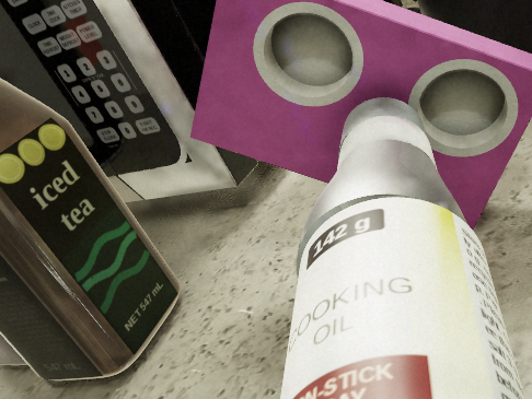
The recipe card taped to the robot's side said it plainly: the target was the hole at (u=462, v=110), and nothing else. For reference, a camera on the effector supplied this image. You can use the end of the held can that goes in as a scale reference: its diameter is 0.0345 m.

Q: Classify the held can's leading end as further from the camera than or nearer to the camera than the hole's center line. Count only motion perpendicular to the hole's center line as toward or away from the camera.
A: Further

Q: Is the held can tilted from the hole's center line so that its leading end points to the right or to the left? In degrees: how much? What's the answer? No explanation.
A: Left, 6.6°

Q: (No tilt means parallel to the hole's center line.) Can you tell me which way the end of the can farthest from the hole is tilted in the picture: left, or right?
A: Right

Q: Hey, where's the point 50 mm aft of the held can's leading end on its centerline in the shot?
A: (387, 198)

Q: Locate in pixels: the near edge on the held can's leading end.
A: (384, 95)

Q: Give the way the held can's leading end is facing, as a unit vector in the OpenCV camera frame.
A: [-0.02, -0.48, 0.88]

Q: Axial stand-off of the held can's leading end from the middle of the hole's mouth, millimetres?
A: 9.4 mm

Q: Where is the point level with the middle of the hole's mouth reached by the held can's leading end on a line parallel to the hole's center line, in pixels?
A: (385, 122)

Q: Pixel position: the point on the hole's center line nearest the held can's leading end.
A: (463, 119)

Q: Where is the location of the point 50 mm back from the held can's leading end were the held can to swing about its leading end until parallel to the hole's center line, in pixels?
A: (370, 198)
